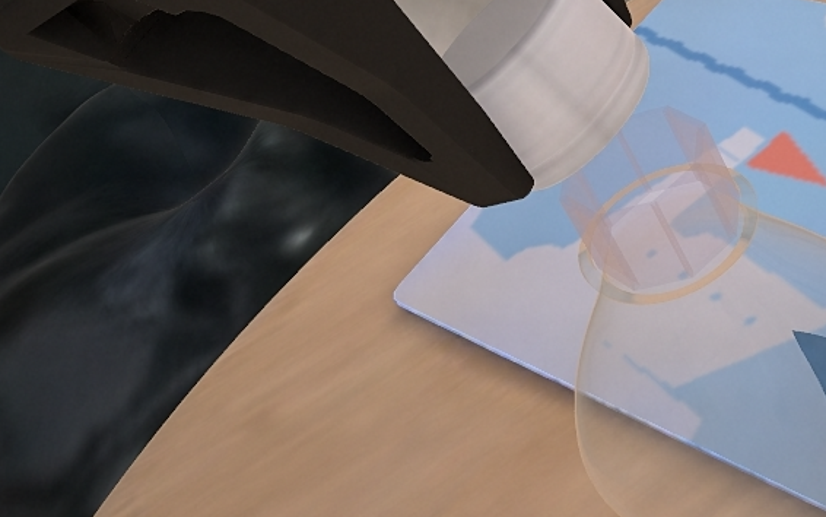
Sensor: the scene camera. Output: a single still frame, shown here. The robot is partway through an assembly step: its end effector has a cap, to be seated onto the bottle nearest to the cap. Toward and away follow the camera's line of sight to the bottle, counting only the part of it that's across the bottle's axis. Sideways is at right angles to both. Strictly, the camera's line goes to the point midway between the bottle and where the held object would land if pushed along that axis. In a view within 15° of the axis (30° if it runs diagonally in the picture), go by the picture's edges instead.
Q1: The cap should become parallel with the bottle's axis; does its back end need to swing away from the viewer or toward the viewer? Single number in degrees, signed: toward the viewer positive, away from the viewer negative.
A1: +12
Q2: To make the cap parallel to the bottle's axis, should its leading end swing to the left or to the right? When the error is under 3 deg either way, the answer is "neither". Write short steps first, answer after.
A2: Leading end at (583, 122)
20 mm back along its center line: (498, 41)
If it were straight, that would be at (533, 29)
The difference has a component of 36.9 px to the left
At about 6.36 px/mm, that's 36.9 / 6.36 = 5.8 mm
Its back end leans asin(5.8 / 20) = 17° that way, so its leading end points to the right
Answer: left
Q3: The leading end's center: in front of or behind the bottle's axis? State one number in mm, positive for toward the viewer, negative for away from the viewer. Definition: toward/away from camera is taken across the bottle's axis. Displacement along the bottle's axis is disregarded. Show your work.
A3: Leading end at (583, 122), bottle at (632, 161)
Gap along the axis ≈ 9.1 mm
Pushed straight on, it lands at (605, 161)
Its miss has a component of 12.7 px away from the viewer
Scale that way ≈ 3.51 px/mm
Offset = 12.7 / 3.51 = 3.6 mm
Answer: -3.6
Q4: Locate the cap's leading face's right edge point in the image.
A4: (652, 56)
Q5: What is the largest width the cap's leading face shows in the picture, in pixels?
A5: 191 px
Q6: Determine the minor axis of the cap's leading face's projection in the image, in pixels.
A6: 68 px
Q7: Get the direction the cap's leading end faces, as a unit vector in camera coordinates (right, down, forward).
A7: [0.64, 0.66, 0.39]
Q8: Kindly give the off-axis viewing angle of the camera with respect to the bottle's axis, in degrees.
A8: 54 deg
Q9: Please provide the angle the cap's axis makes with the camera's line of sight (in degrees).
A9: 69 deg
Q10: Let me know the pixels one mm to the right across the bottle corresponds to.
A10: 6.0
